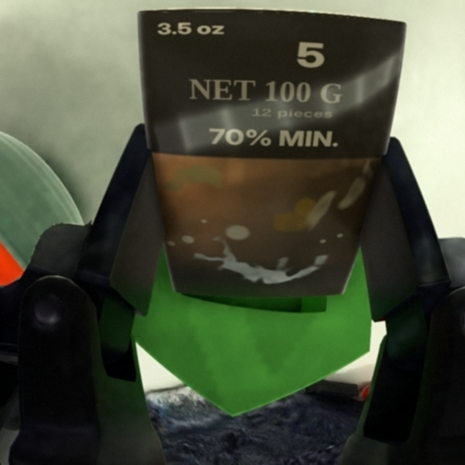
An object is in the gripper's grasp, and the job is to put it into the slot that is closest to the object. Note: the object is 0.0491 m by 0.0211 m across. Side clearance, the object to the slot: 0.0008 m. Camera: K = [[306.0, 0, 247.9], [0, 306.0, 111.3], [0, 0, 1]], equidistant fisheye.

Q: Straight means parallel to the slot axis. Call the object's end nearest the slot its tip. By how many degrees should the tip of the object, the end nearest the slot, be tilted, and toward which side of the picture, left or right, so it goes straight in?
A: 5° to the left
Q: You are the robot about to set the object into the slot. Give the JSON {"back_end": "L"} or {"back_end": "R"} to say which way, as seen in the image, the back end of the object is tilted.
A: {"back_end": "L"}
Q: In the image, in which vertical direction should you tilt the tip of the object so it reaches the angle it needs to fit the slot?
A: Up
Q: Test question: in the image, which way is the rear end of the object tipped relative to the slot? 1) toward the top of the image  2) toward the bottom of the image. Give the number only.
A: 1
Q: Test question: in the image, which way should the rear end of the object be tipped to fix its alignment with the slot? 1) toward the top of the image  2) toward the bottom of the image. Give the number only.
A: 2
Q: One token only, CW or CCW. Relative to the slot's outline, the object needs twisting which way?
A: CW
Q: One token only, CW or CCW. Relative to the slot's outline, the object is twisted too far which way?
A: CCW
